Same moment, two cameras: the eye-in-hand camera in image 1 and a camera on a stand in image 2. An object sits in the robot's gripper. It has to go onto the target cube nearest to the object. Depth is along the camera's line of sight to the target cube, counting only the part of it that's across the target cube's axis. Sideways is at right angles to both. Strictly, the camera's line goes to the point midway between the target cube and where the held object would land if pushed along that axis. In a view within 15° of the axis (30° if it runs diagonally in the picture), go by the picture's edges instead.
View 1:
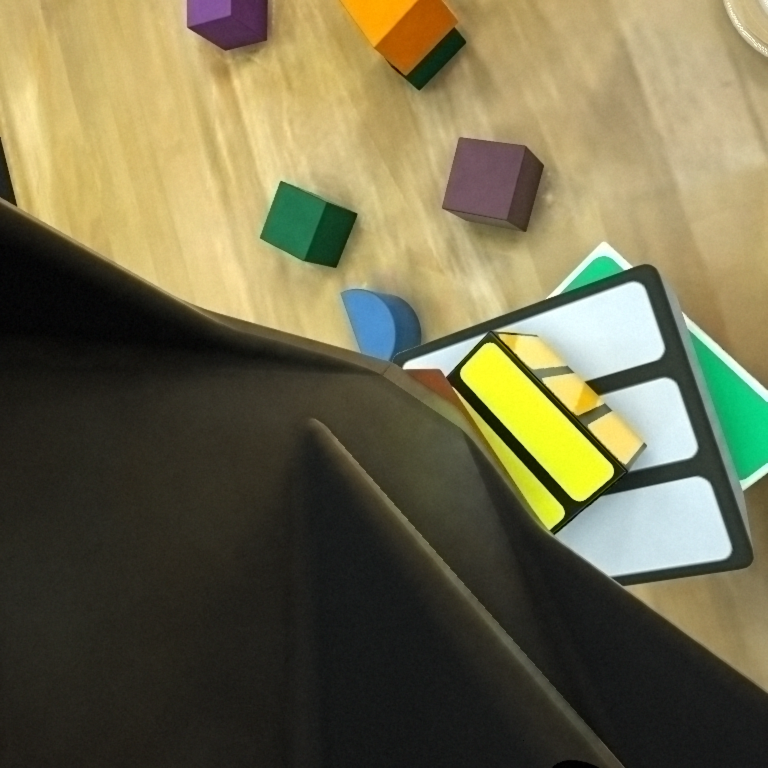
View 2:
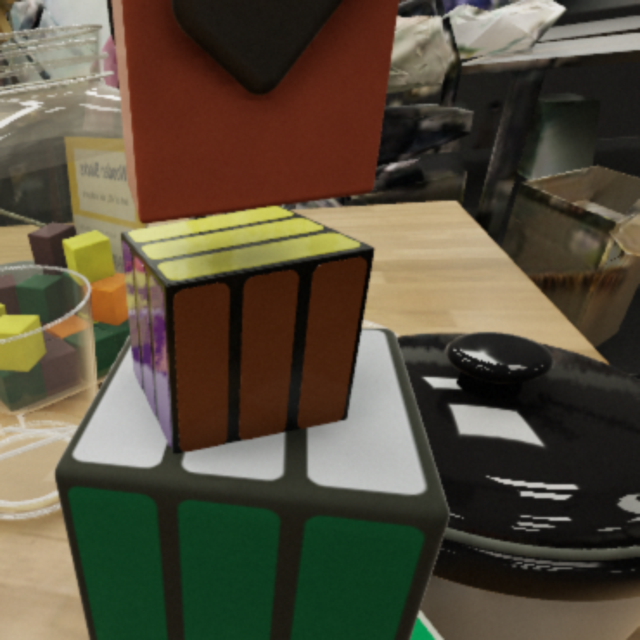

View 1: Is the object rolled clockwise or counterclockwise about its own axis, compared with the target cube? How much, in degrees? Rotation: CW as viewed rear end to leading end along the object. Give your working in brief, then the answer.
Across its leading end, its midline runs from (376, 415) to (468, 564)
Matched to the target cube, that would run from (366, 423) to (479, 557)
So it's rolled about 9° clockwise
=> Clockwise, 9°
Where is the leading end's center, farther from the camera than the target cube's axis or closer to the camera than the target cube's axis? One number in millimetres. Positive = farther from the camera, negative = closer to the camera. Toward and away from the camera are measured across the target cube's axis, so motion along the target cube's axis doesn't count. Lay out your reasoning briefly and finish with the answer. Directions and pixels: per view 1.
View 1: leading end at (420, 487), target cube at (489, 461)
View 2: leading end at (230, 190), target cube at (230, 237)
Let g be the gap along the axis, d the offset away from view 1's camera, and s the offset downward in view 1
s ≈ -0.8 mm
In view 1 it looks 10.7 mm out along the axis: 0.35 g + 0.94 d + 0.01 s = 10.7
In view 2 it looks 5.9 mm out along the axis: 0.96 g - 0.28 d + 0.02 s = 5.9
Solving: g = 8.6 mm, d = 8.2 mm
=> 8.2
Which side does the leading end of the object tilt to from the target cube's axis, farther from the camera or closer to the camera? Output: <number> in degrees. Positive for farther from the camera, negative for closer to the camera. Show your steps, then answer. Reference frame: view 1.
If it were straight, the object would be seen about 27° from end-on
It's seen about 26° from end-on
Its rear end leans 27 - 26 = 1° closer to the camera, so its leading end points farther from the camera
=> 1
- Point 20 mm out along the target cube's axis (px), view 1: (438, 485)
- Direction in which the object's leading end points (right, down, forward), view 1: [0.45, -0.03, 0.89]
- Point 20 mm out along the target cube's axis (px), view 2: (233, 84)
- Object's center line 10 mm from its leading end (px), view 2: (231, 102)
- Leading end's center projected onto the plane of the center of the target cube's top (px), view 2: (229, 255)
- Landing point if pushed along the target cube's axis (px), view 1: (443, 477)
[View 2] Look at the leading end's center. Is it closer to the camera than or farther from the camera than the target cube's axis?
Closer
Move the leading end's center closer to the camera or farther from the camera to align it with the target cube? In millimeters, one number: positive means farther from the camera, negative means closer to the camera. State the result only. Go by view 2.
8.2
